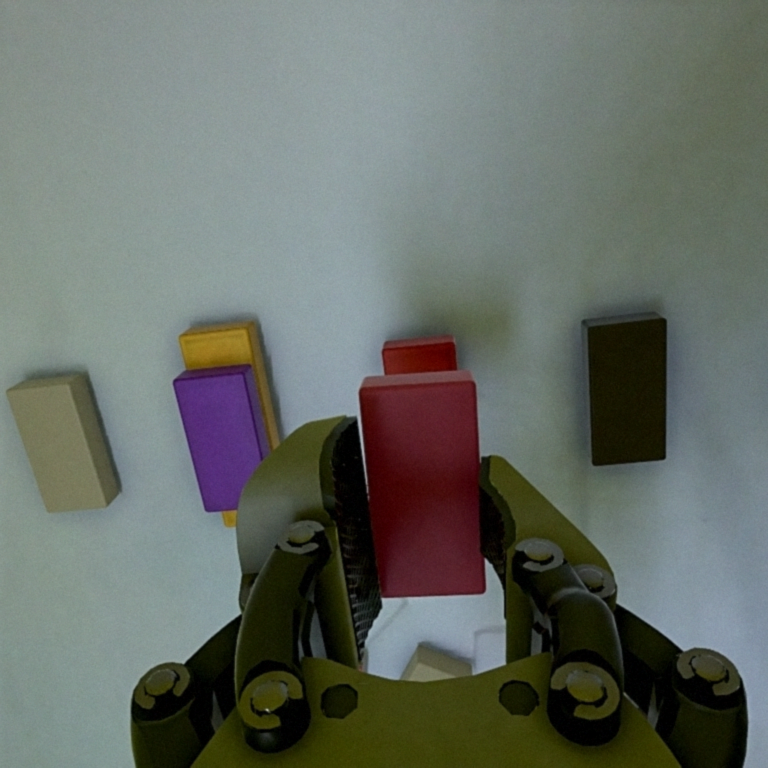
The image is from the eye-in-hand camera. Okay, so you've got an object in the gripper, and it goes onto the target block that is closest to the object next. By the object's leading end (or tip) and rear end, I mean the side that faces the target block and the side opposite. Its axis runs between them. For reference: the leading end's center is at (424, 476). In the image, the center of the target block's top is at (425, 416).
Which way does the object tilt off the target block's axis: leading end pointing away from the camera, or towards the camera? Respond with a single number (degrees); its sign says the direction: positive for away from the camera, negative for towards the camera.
5
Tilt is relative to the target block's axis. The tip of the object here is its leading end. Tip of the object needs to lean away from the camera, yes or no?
No
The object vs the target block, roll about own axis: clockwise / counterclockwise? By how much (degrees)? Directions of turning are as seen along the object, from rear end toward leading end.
Clockwise, 2°
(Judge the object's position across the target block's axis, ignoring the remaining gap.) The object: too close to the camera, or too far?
Too close
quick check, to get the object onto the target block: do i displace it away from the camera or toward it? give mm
away from the camera, 17 mm
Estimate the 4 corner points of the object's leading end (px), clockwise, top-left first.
(362, 375), (472, 368), (482, 570), (381, 574)
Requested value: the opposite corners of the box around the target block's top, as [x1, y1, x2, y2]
[380, 341, 468, 484]
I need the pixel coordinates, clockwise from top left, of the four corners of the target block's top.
(380, 349), (455, 341), (468, 478), (397, 484)
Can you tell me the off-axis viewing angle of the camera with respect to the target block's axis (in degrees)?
23°
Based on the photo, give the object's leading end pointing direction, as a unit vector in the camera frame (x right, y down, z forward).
[0.06, -0.26, 0.96]
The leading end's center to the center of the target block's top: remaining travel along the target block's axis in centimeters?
8.4 cm
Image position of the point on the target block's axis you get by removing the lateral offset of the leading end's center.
(423, 528)
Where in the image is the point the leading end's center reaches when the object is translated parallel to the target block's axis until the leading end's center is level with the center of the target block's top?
(426, 377)
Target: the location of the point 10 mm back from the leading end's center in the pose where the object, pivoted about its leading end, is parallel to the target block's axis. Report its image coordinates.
(424, 494)
